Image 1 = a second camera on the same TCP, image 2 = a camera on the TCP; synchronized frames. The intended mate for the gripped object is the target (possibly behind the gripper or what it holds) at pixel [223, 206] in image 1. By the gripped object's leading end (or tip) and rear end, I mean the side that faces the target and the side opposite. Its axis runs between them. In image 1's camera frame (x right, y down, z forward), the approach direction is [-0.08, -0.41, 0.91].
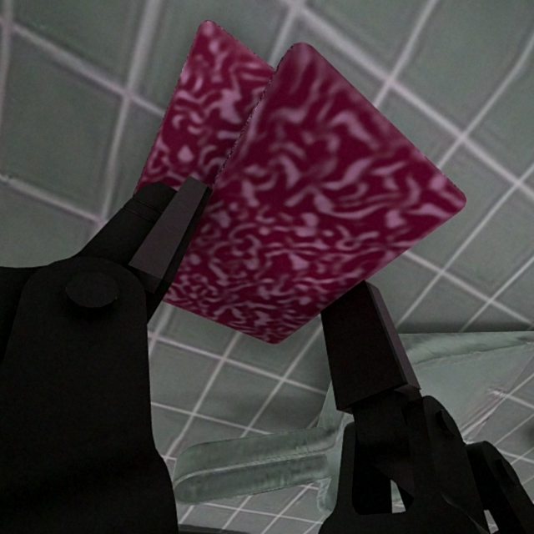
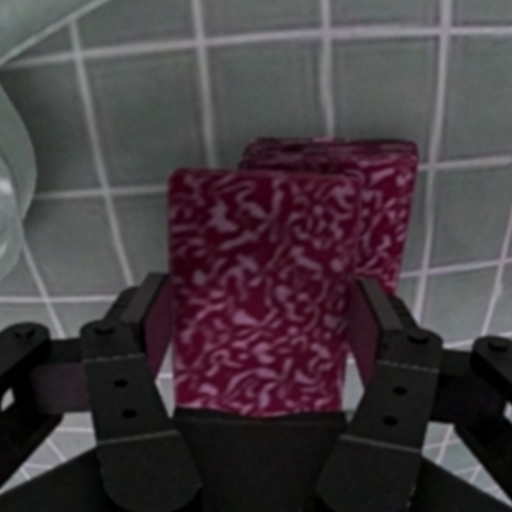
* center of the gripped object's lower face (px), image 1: (279, 254)
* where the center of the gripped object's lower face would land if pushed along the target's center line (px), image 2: (258, 274)
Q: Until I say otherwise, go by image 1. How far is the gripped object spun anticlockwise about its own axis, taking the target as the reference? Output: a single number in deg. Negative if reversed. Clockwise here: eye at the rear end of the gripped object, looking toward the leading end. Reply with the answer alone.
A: -1
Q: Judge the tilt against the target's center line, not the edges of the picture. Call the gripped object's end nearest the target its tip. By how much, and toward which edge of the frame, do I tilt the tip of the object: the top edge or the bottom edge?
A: 18° toward the bottom edge
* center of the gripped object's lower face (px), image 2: (262, 310)
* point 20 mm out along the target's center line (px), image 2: (333, 312)
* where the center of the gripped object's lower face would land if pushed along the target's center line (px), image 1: (274, 237)
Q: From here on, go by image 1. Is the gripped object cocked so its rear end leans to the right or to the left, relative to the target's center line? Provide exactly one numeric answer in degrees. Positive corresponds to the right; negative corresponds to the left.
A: -6
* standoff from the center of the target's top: 17.9 mm
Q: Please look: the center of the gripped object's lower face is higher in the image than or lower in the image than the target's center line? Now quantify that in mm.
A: lower, 12.2 mm
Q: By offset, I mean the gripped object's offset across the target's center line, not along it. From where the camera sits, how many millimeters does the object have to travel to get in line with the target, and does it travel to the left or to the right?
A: 18.6 mm, to the left
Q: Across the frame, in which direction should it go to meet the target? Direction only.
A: left
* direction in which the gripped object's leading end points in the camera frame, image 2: [0.01, -0.14, 0.99]
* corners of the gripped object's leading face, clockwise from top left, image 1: (296, 31), (467, 197), (273, 342), (152, 293)
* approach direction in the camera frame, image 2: [-0.06, -0.44, 0.89]
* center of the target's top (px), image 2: (322, 273)
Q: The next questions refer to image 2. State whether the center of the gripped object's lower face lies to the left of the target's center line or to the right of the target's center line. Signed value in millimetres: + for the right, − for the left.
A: -21.8
